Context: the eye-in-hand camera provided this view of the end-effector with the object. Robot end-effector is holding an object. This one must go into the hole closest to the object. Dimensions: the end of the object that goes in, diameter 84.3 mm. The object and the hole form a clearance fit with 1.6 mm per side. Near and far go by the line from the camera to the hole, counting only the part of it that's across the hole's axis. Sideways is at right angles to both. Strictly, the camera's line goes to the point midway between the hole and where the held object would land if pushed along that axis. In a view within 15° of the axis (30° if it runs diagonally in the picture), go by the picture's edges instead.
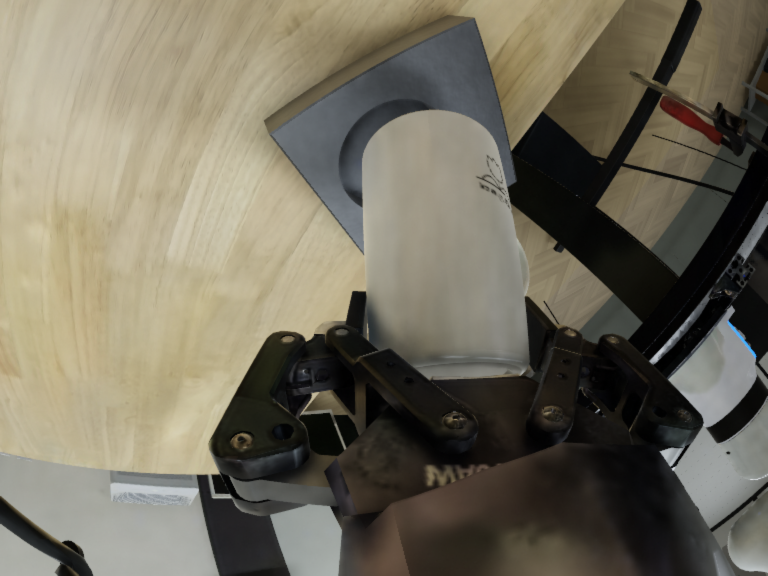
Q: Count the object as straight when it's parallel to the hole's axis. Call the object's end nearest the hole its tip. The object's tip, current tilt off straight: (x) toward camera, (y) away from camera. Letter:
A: y
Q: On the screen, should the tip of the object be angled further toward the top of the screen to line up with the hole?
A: No
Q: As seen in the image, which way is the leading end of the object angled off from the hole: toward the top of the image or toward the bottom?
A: top
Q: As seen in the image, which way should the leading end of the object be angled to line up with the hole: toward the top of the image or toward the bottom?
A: bottom
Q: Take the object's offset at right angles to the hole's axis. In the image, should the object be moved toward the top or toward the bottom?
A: Bottom
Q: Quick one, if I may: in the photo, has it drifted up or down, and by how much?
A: Up, 11 mm
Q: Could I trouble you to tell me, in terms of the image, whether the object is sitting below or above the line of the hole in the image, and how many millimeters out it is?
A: Above, 11 mm
